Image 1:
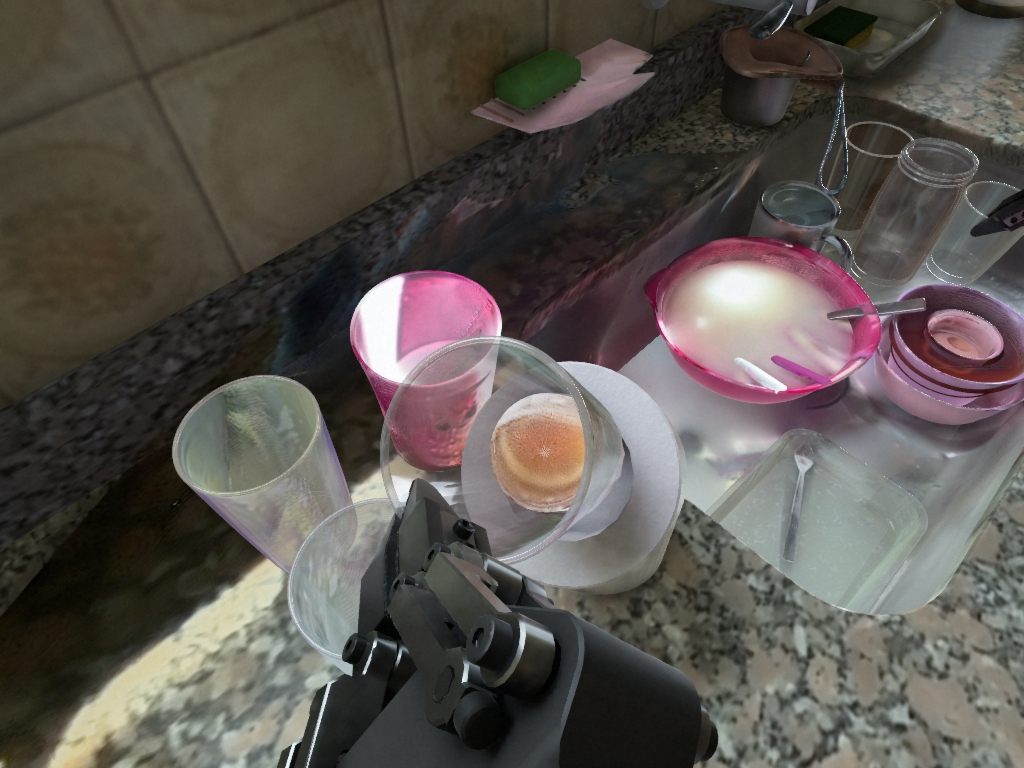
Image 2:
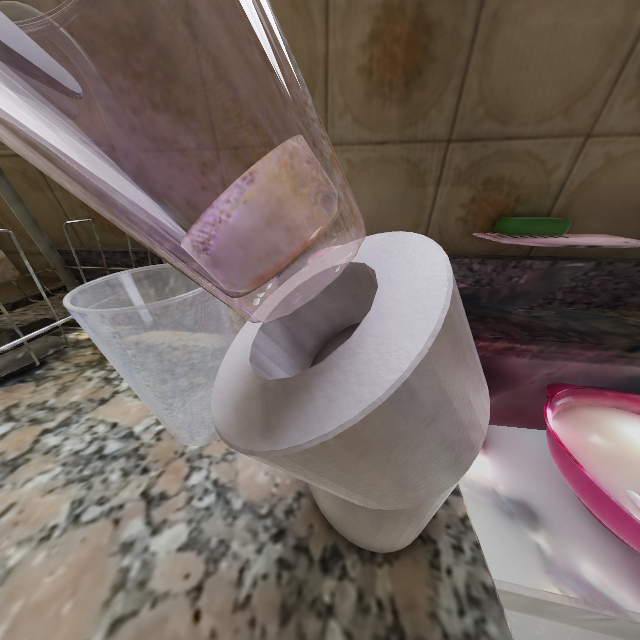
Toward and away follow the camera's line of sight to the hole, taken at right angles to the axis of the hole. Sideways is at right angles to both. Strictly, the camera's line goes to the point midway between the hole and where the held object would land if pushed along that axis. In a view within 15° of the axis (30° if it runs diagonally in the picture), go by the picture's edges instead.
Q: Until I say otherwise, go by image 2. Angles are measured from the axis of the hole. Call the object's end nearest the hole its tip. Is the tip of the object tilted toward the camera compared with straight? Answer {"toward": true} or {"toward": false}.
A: {"toward": true}

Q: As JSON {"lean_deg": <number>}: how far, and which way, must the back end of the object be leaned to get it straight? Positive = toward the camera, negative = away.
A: {"lean_deg": 2}

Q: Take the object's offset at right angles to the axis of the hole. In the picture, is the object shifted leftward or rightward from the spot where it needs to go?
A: It's shifted rightward.

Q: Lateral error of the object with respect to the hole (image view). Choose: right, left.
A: Right
